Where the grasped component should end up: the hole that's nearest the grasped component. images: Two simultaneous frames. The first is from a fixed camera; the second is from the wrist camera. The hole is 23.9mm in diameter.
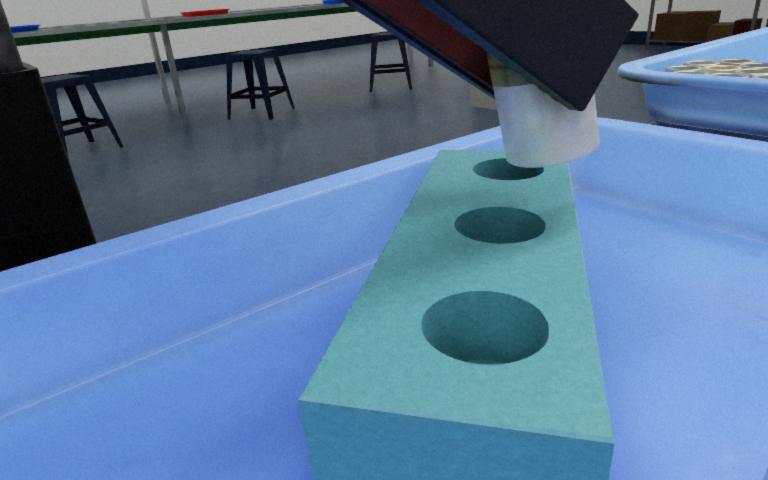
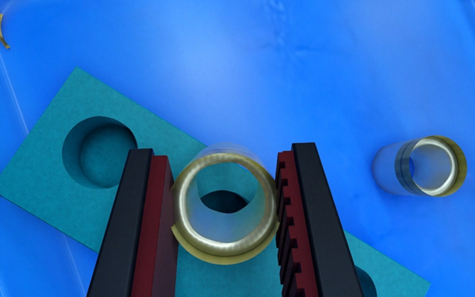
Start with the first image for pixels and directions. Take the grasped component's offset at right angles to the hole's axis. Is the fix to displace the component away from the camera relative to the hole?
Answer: No

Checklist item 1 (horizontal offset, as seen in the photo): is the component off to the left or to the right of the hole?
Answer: Right

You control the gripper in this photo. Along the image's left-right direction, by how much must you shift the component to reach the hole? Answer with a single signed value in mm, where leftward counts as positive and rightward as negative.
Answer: +12.3 mm

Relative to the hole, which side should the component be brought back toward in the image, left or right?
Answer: Left

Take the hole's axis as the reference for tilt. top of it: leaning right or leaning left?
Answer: left

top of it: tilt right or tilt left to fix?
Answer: right
